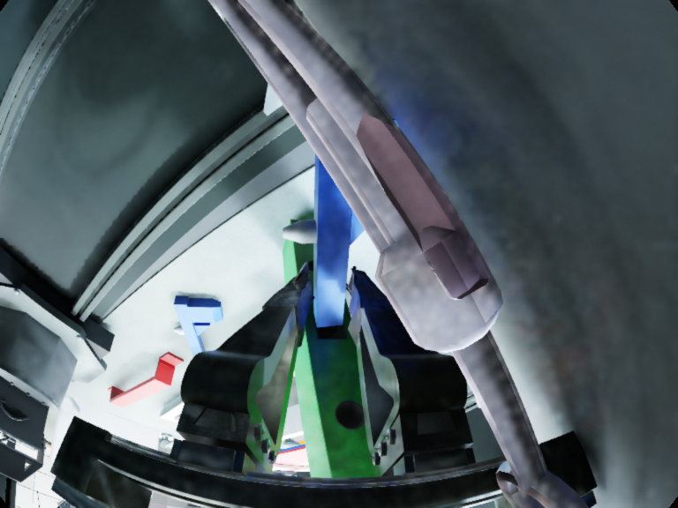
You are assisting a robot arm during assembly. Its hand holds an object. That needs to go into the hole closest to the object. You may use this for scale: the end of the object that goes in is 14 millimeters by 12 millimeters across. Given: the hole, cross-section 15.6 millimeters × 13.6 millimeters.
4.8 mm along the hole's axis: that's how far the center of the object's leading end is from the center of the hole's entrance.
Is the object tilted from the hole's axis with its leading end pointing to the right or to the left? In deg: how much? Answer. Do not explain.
15.0° right
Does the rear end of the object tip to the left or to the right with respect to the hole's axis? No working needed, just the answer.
Left
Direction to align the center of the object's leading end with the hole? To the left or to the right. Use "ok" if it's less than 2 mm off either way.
Right
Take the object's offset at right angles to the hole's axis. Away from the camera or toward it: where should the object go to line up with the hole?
Toward it
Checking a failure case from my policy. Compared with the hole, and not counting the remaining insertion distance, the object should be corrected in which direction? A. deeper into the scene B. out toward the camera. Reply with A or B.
B
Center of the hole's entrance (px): (330, 328)
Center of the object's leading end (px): (328, 318)
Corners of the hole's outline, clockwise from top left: (315, 318), (341, 319), (346, 338), (318, 338)
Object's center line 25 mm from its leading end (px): (329, 282)
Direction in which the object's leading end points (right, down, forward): [-0.05, 0.84, 0.55]
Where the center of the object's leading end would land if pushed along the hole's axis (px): (325, 323)
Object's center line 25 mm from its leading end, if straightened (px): (342, 287)
